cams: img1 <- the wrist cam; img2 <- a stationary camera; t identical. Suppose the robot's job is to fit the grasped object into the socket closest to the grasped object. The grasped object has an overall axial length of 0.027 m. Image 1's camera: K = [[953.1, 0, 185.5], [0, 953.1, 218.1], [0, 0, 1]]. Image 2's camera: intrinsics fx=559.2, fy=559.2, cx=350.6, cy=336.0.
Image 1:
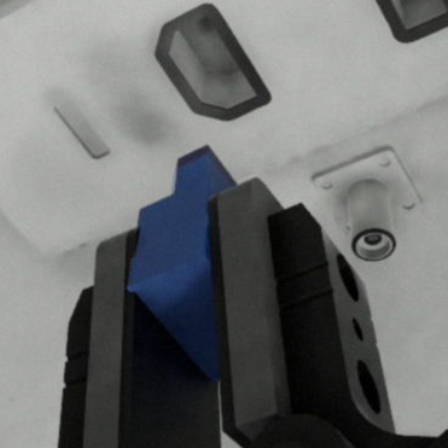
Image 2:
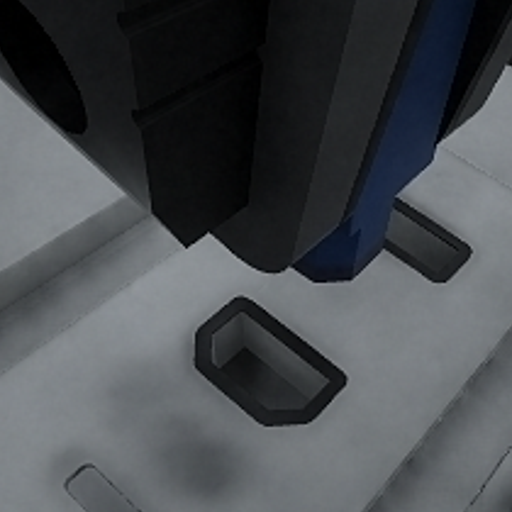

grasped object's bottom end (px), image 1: (216, 195)
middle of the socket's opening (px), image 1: (208, 68)
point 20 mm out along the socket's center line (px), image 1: (203, 136)
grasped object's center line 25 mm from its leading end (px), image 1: (208, 312)
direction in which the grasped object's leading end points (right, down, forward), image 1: [0.06, -0.65, 0.76]
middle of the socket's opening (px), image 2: (262, 363)
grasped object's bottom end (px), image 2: (289, 227)
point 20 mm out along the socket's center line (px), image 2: (259, 282)
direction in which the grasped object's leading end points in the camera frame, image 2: [-0.11, 0.54, 0.84]
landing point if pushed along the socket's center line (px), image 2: (285, 373)
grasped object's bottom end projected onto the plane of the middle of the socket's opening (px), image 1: (223, 81)

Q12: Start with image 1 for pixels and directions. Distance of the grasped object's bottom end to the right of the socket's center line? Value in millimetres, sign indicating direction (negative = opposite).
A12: +2.8

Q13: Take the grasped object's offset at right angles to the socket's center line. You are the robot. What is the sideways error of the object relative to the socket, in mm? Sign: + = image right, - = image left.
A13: +2.8 mm

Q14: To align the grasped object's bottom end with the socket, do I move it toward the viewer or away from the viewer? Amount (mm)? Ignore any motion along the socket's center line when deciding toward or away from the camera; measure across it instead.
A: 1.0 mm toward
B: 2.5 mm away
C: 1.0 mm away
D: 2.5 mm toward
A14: D
